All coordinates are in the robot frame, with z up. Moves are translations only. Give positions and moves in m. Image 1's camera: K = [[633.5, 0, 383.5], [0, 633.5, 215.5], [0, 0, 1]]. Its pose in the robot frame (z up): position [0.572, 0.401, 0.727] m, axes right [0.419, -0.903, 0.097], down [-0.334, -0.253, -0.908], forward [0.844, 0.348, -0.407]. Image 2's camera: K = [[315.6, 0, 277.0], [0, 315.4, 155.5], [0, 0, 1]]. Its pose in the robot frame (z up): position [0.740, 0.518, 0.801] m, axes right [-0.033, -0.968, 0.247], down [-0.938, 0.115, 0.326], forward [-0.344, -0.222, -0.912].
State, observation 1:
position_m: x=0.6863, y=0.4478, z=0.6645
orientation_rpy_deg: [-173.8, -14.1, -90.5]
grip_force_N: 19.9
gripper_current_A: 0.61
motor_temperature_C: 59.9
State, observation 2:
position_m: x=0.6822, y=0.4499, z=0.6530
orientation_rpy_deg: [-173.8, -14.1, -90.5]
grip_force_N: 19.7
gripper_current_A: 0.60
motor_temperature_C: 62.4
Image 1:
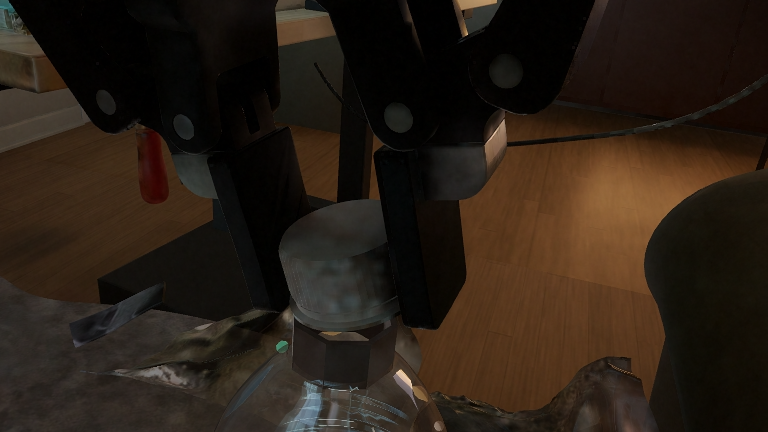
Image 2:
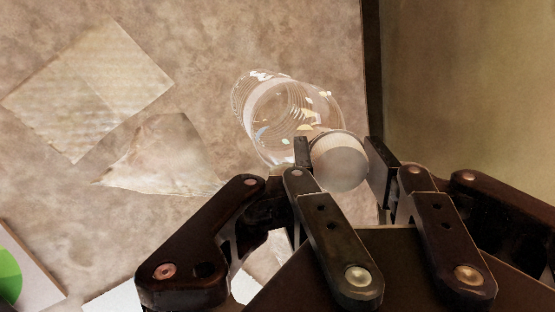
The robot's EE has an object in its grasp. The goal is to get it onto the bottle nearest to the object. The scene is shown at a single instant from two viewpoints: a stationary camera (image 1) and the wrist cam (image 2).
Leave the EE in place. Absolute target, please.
x=0.6822, y=0.4499, z=0.6530
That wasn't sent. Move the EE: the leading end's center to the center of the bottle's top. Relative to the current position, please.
x=-0.0004, y=0.0026, z=-0.0070
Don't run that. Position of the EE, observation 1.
x=0.6863, y=0.4478, z=0.6645
